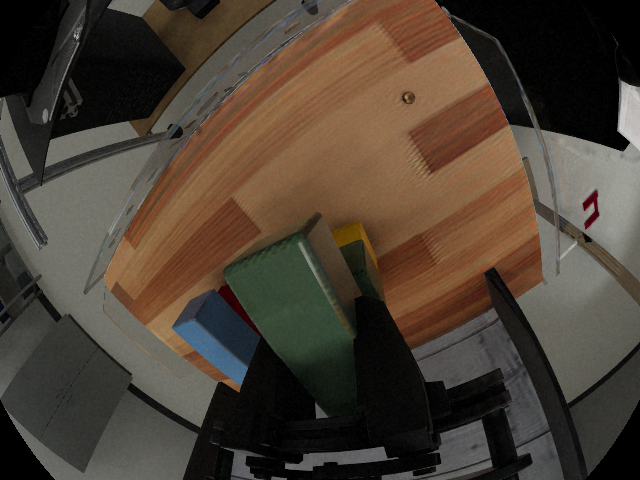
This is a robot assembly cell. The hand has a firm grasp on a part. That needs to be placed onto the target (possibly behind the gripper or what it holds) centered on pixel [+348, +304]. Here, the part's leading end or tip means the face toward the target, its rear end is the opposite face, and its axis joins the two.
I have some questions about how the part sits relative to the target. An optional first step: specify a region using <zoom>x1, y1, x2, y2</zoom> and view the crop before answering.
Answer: <zoom>180, 130, 480, 430</zoom>
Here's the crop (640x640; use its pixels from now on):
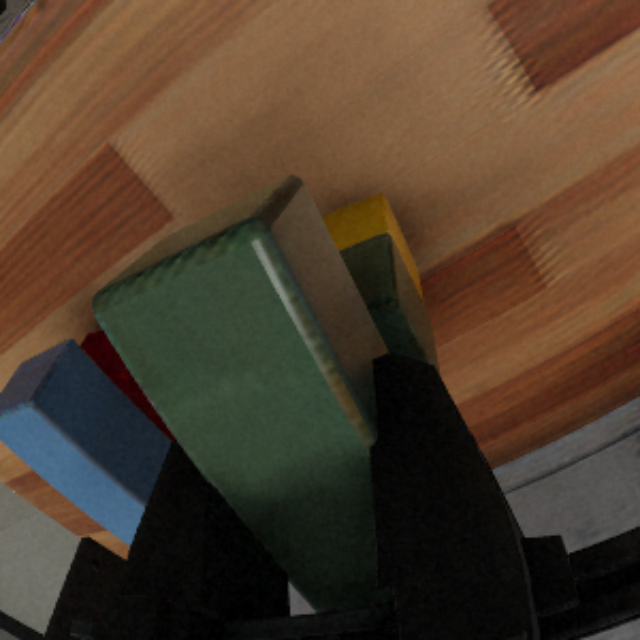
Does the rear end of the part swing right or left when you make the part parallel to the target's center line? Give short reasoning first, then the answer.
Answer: Leading end at (333, 398)
20 mm back along its center line: (319, 464)
If it were straight, that would be at (328, 479)
The difference has a component of 9.2 px left
At about 5.85 px/mm, that's 9.2 / 5.85 = 1.6 mm
Its rear end leans asin(1.6 / 20) = 5° that way, so its leading end points right
Answer: Right
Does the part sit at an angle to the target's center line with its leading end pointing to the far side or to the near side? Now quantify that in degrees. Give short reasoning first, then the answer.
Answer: If it were straight, the part would be seen about 46° from end-on
It's seen about 36° from end-on
Its rear end leans 46 - 36 = 10° to the near side, so its leading end points to the far side
Answer: Far side, 10°
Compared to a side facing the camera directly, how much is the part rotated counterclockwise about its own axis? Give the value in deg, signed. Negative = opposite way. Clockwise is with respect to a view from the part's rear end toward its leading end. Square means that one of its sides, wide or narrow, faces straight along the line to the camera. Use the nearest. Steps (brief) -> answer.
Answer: Across its leading end, its midline runs from (269, 418) to (402, 374)
Square to the camera, that would run from (260, 383) to (406, 411)
So it's rolled about 35° counterclockwise
Answer: 35
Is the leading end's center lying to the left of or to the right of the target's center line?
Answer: Left
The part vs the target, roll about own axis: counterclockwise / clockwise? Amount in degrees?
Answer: Clockwise, 3°
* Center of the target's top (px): (360, 371)
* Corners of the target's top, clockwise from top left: (264, 349), (393, 294), (450, 389), (333, 431)
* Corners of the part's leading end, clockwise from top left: (161, 238), (299, 169), (469, 514), (353, 543)
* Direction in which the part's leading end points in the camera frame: [0.17, -0.30, 0.94]
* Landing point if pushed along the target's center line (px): (334, 369)
